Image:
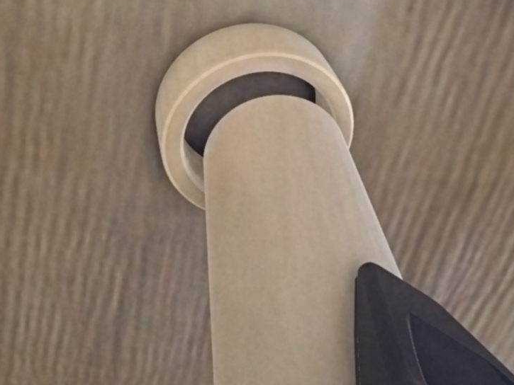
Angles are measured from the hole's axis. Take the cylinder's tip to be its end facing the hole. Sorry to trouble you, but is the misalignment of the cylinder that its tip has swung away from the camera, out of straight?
Yes
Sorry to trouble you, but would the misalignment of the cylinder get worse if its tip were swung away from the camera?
Yes
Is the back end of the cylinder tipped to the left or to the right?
left
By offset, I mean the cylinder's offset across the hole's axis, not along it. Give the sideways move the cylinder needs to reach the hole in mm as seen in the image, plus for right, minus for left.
-1 mm
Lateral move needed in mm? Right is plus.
-1 mm
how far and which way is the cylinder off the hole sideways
1 mm right
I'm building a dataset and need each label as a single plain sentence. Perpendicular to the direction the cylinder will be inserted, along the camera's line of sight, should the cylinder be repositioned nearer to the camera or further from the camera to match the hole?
It should be repositioned nearer to the camera.
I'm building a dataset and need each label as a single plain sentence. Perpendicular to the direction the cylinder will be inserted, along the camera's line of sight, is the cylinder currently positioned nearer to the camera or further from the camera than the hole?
It is positioned further from the camera.
